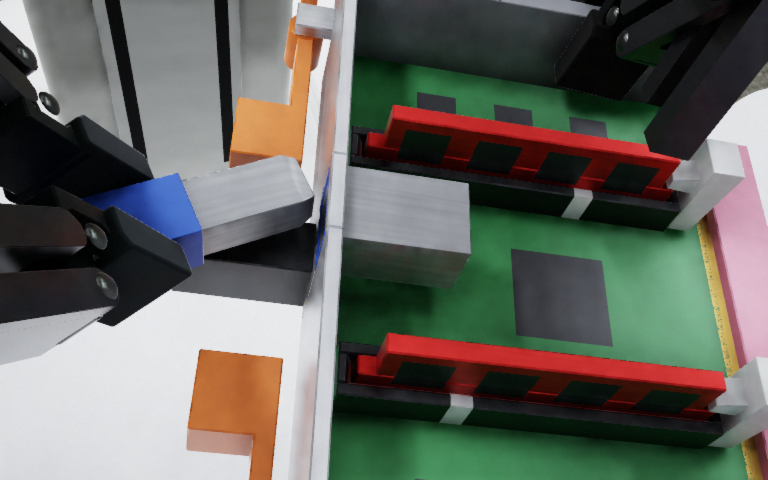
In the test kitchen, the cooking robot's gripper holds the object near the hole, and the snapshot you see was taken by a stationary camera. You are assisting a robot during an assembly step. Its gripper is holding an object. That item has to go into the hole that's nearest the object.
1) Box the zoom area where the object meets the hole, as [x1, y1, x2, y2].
[120, 70, 400, 350]
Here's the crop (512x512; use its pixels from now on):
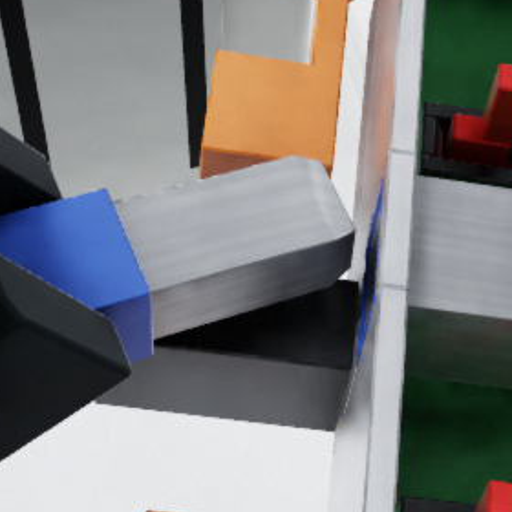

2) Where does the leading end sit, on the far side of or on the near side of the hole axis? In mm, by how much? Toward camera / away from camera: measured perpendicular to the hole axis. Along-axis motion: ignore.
Hard to tell from this view: probably between 1.0 mm to the far side and 11.0 mm to the far side. I'd look again from closer, or from another side.

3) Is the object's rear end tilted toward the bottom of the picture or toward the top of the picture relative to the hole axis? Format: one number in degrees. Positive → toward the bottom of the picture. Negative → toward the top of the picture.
23

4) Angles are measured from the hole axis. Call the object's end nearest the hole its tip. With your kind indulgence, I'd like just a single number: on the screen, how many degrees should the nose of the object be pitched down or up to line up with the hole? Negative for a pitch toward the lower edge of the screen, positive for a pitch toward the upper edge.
-23°

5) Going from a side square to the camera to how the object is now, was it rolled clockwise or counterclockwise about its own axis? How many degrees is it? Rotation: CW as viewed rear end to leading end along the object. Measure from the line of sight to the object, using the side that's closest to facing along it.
Counterclockwise, 34 degrees

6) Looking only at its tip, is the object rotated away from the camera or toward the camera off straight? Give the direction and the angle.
Away from the camera, 14°

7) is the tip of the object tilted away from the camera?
yes

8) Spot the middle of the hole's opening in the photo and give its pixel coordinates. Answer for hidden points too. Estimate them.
x=370, y=270

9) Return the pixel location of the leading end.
x=336, y=213

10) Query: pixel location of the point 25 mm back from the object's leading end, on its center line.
x=111, y=277

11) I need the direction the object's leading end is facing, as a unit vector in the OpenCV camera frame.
[0.89, -0.28, 0.35]

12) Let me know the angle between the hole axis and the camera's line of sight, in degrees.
85 degrees

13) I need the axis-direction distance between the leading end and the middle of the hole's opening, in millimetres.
4.2 mm

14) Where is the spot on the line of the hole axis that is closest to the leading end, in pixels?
x=331, y=265

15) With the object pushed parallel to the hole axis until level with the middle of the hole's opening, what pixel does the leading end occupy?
x=375, y=219
